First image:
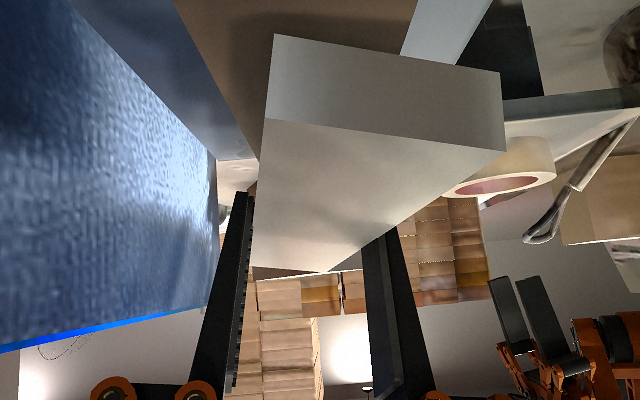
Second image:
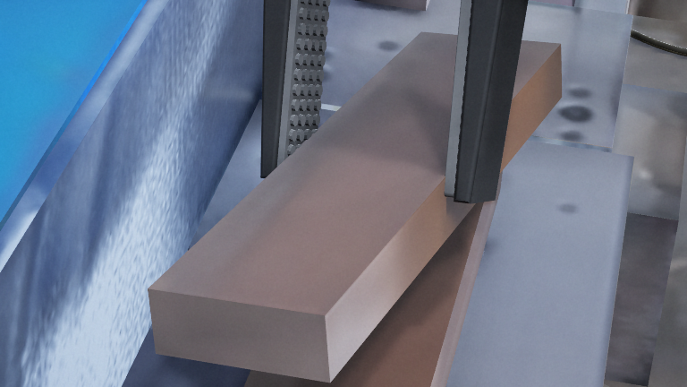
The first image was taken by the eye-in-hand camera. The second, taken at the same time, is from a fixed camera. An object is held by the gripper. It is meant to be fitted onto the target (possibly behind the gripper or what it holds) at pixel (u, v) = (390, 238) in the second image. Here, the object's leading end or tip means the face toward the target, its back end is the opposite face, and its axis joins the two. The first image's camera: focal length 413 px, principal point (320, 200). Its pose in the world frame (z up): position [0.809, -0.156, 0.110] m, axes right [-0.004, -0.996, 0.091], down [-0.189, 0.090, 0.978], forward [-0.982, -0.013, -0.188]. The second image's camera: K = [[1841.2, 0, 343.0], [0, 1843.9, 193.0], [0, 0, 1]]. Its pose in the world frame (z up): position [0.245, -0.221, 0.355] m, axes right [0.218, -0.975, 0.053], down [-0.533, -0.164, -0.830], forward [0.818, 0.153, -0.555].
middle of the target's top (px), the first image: (310, 141)
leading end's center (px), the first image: (314, 194)
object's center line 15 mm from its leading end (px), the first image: (312, 231)
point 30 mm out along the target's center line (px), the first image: (318, 221)
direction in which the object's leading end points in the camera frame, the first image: [0.06, -0.95, 0.31]
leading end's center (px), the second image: (384, 209)
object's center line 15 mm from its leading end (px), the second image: (381, 158)
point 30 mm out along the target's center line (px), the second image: (397, 147)
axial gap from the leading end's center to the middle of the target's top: 17.6 mm
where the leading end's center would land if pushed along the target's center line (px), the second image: (380, 262)
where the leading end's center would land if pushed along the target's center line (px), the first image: (310, 151)
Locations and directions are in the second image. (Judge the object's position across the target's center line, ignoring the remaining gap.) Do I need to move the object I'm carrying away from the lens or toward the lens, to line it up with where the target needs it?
I need to move it away from the lens.
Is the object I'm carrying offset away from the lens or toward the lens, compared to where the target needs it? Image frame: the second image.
It's offset toward the lens.
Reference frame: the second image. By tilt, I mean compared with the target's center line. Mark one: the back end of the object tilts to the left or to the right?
left
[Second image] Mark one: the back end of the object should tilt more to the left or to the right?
right
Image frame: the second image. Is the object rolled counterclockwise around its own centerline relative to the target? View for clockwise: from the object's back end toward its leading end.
no
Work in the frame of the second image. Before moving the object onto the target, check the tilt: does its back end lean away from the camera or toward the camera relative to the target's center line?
away
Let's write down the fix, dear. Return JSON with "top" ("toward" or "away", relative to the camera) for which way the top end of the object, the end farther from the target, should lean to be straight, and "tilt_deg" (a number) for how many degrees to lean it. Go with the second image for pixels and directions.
{"top": "toward", "tilt_deg": 8}
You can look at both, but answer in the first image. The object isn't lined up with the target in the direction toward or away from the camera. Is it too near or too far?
Too far
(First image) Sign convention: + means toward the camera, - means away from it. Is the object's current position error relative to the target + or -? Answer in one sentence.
The error is -.
